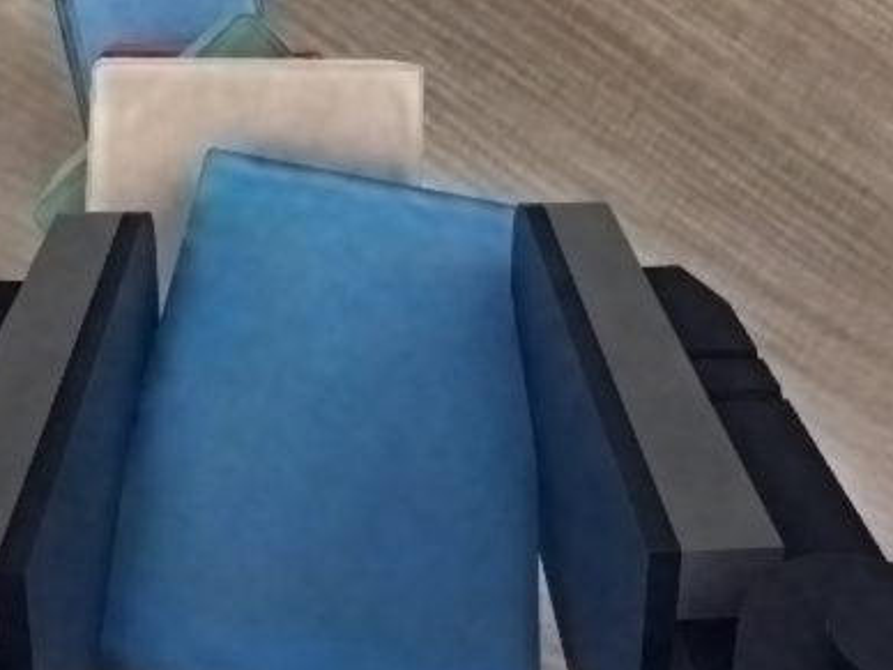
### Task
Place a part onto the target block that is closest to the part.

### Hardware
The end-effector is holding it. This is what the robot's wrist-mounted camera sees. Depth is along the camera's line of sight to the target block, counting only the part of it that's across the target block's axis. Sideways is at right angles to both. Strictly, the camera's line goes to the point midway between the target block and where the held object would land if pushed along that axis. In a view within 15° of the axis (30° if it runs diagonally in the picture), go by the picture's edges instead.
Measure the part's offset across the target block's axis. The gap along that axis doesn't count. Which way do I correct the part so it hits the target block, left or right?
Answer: left
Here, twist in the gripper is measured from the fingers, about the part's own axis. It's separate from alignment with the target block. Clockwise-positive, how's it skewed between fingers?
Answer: +12°
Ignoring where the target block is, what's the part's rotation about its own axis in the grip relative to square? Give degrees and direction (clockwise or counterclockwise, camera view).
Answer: 12° clockwise
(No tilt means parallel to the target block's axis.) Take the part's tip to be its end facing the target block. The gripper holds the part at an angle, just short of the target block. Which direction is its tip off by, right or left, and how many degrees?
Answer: Right, 8 degrees
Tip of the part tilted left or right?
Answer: Right
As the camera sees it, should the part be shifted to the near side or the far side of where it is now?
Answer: the near side
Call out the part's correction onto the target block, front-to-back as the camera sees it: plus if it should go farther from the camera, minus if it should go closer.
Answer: -11.5 mm
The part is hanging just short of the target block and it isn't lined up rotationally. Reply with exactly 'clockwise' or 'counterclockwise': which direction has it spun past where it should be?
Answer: clockwise
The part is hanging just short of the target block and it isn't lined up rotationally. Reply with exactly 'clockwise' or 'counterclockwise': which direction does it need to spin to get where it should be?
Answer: counterclockwise
